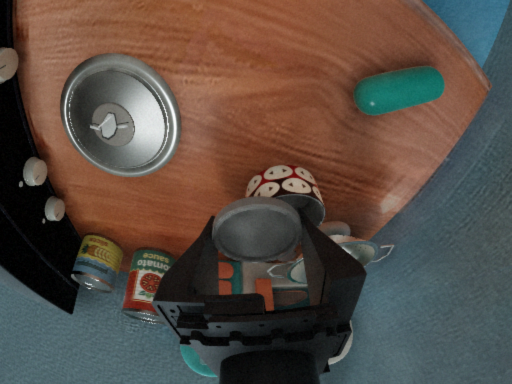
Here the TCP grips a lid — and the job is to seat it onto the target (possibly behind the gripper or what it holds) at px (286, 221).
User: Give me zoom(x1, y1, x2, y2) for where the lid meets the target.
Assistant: zoom(120, 110, 350, 340)
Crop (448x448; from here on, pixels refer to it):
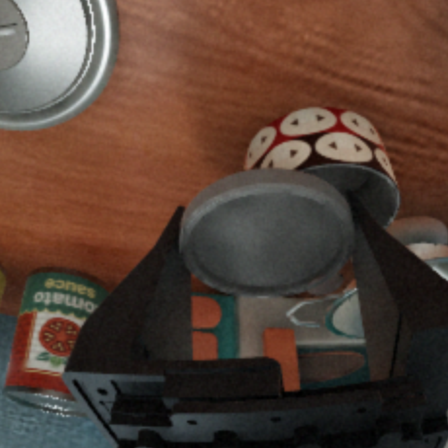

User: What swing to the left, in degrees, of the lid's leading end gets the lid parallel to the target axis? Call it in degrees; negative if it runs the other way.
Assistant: 0

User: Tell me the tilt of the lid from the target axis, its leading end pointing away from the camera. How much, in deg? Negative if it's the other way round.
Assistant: +7
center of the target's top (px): (325, 216)
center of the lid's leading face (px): (267, 232)
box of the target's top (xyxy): [246, 162, 400, 257]
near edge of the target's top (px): (322, 163)
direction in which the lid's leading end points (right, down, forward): [-0.05, -0.63, 0.78]
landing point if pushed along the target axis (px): (266, 220)
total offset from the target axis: 23.8 mm
